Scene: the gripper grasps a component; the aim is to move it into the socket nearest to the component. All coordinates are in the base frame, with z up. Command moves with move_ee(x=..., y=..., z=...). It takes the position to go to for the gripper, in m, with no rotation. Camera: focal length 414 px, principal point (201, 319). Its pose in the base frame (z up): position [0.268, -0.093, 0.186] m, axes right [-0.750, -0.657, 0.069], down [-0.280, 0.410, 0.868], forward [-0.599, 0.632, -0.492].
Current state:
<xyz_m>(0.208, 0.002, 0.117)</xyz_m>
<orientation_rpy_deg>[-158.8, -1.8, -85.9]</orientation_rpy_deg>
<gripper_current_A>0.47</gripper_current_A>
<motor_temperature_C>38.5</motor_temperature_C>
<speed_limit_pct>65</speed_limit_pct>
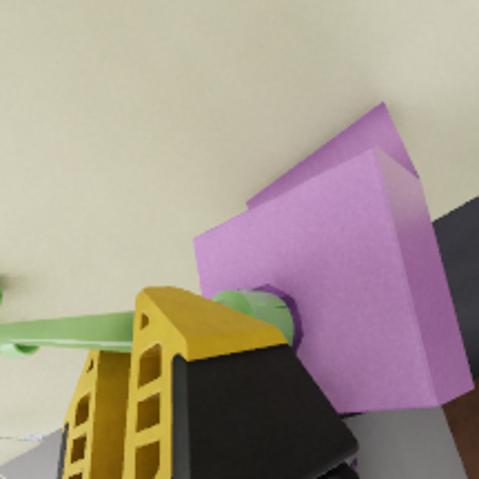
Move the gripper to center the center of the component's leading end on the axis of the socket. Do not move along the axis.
move_ee(x=0.208, y=0.004, z=0.116)
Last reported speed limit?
65%
